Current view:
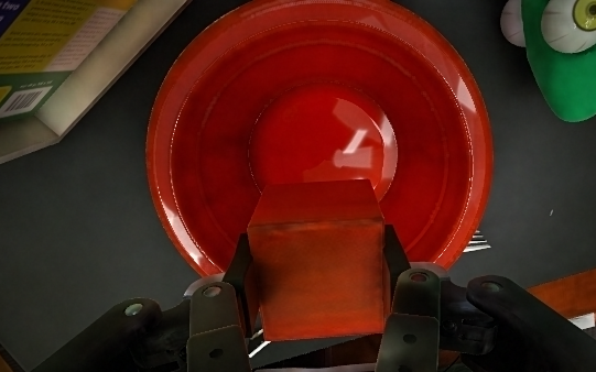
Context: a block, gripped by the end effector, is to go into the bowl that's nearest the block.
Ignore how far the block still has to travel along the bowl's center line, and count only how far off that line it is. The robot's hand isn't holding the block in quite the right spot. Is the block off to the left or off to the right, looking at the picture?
It's off to the left.
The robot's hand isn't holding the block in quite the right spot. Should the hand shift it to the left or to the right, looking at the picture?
It should shift it to the right.
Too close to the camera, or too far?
Too far.
